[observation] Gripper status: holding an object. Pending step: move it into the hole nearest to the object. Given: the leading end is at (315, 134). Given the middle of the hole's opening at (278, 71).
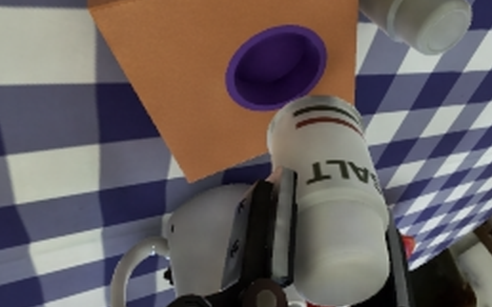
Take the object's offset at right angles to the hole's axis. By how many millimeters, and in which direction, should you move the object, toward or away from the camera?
10.4 mm toward the camera

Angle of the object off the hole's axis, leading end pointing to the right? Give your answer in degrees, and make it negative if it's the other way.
12

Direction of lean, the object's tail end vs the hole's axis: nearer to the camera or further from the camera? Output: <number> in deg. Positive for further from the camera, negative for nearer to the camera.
-18

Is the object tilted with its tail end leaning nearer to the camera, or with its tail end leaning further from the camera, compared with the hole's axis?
nearer

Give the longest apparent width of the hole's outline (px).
91

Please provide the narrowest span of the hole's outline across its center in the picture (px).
66

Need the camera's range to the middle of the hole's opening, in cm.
18.3 cm

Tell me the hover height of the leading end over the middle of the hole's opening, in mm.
37.8

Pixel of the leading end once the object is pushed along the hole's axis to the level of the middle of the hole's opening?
(286, 83)
